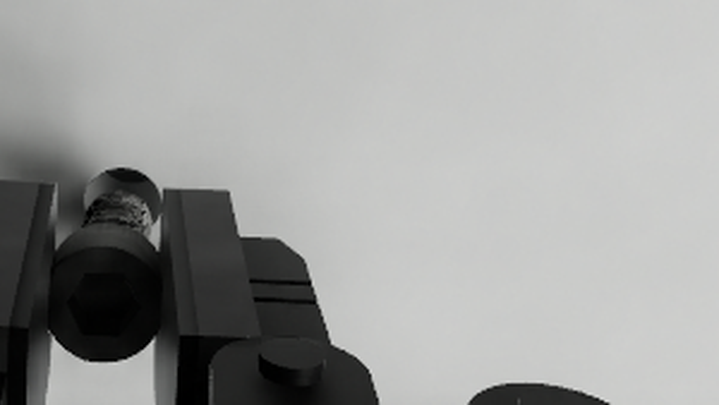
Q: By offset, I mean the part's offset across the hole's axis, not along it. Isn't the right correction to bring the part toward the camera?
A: Yes

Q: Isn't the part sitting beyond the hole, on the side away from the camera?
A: Yes

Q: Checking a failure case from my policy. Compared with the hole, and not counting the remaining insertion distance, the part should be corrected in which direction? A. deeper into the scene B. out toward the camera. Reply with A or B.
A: B

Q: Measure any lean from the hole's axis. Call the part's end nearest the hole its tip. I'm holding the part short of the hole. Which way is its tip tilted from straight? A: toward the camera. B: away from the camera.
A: B
